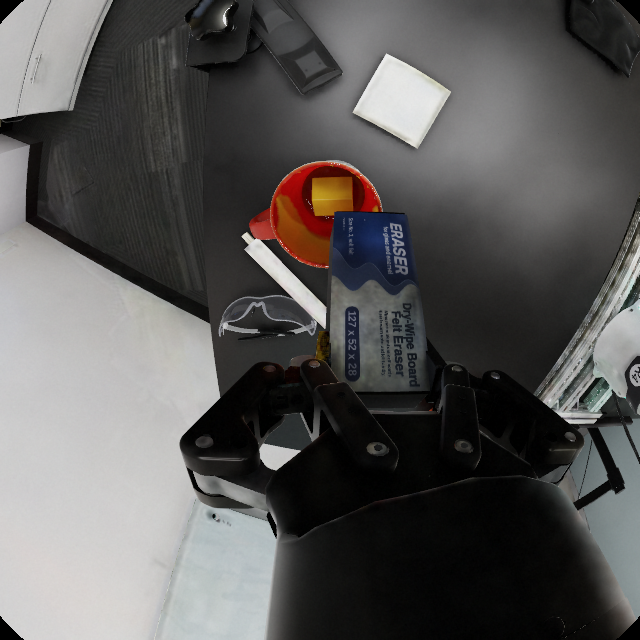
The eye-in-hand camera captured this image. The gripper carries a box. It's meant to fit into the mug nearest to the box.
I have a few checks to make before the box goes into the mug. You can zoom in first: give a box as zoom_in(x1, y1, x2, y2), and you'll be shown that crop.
zoom_in(160, 30, 500, 370)
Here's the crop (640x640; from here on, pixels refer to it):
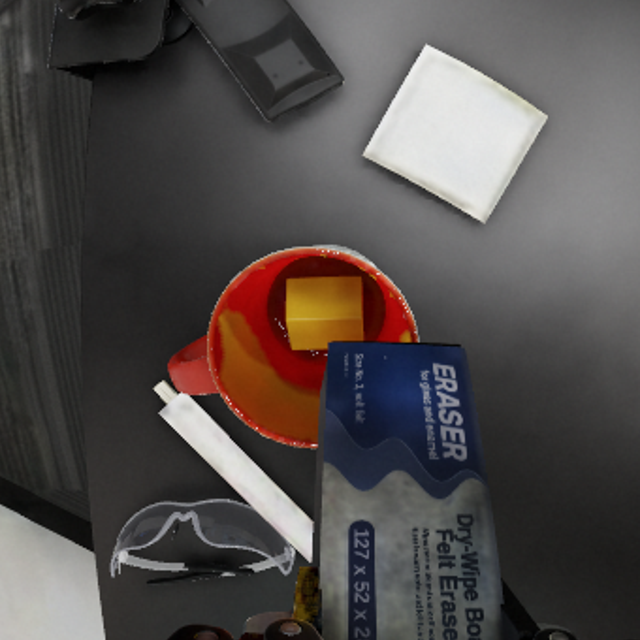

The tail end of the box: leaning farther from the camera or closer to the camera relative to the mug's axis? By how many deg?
Farther, 24°

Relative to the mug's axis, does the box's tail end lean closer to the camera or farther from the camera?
Farther

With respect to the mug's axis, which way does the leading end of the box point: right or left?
Left
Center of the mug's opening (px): (311, 353)
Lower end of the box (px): (388, 368)
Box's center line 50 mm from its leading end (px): (400, 467)
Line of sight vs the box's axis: 42°
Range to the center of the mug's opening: 23.9 cm

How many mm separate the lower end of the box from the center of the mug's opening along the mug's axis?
Hard to tell at this size: roughly 0 to 23 mm. A closer look would help.
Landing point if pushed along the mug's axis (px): (387, 358)
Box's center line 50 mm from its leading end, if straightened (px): (394, 415)
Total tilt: 25°
